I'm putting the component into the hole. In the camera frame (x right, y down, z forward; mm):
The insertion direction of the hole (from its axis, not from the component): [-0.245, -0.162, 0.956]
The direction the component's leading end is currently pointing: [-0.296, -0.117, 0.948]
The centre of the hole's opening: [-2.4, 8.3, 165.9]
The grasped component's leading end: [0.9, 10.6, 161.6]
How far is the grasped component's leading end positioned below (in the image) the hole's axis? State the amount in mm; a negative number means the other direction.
1.5
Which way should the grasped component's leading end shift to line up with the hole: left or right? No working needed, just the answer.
left
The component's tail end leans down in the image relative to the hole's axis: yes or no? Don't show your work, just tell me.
no
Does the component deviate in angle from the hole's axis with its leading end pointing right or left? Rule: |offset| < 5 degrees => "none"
none
